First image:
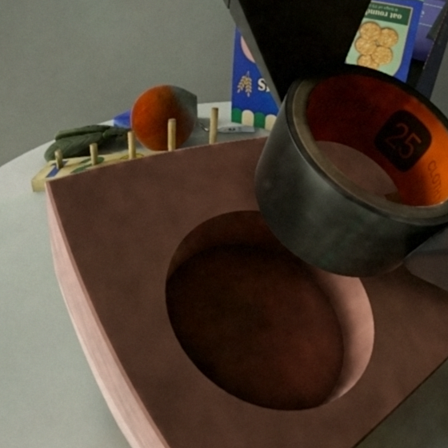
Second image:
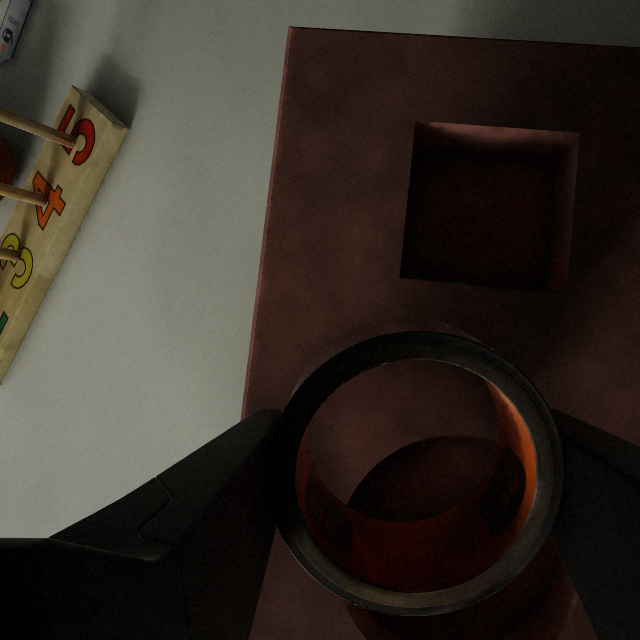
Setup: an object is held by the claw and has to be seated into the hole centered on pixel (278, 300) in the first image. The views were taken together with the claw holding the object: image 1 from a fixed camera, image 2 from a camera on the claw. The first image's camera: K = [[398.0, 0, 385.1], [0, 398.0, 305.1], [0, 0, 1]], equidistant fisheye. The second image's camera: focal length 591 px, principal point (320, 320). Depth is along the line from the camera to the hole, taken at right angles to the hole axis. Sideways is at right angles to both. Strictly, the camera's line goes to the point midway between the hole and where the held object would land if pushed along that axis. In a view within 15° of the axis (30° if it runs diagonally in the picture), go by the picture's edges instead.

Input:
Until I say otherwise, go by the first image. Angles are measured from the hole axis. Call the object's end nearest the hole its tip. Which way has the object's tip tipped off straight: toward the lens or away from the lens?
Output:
Away from the lens, by 11°.
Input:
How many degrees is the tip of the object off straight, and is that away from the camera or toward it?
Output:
11°, away from the camera
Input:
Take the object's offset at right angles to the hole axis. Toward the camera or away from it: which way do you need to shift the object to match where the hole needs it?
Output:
Toward
